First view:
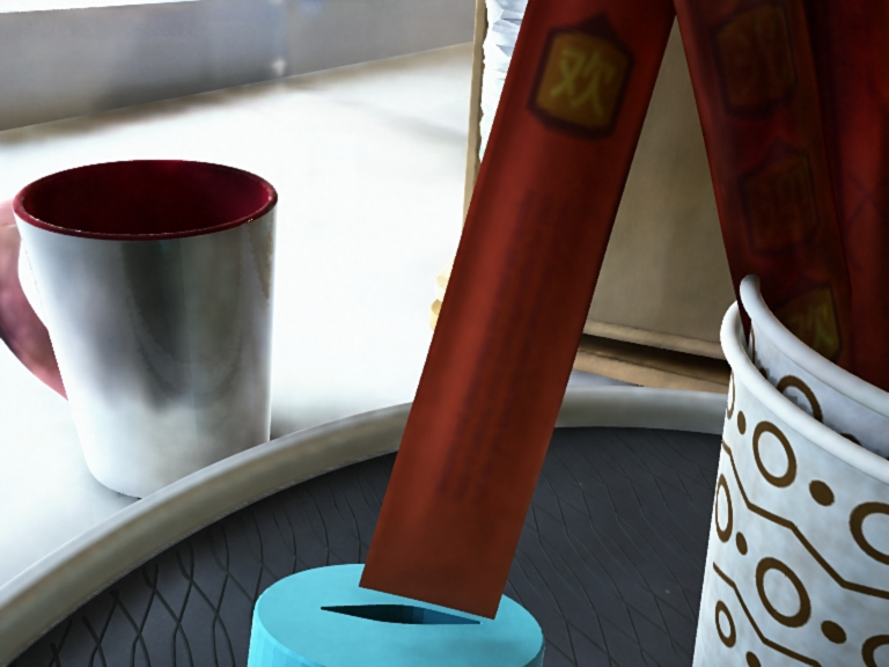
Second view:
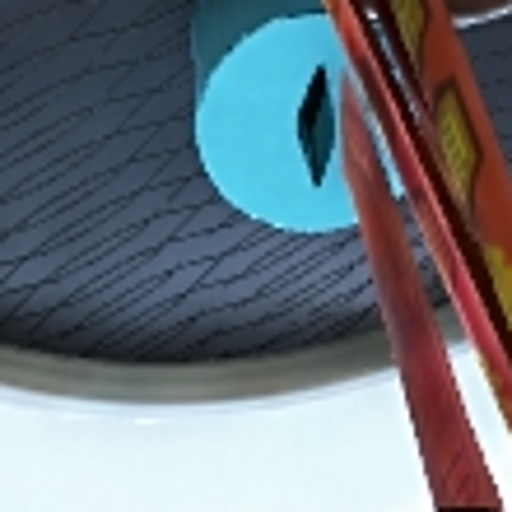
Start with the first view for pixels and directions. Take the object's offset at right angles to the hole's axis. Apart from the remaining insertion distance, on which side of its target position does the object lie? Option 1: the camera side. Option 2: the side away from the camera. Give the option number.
1
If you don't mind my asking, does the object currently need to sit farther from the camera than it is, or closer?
farther
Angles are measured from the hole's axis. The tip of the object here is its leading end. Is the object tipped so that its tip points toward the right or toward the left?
Its tip points toward the left.
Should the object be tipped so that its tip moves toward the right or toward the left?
Its tip should move toward the right.
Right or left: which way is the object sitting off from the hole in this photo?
right
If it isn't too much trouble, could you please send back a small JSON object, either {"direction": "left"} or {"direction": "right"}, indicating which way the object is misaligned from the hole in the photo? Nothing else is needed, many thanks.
{"direction": "right"}
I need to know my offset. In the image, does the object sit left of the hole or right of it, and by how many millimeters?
Right of it, 4.4 mm
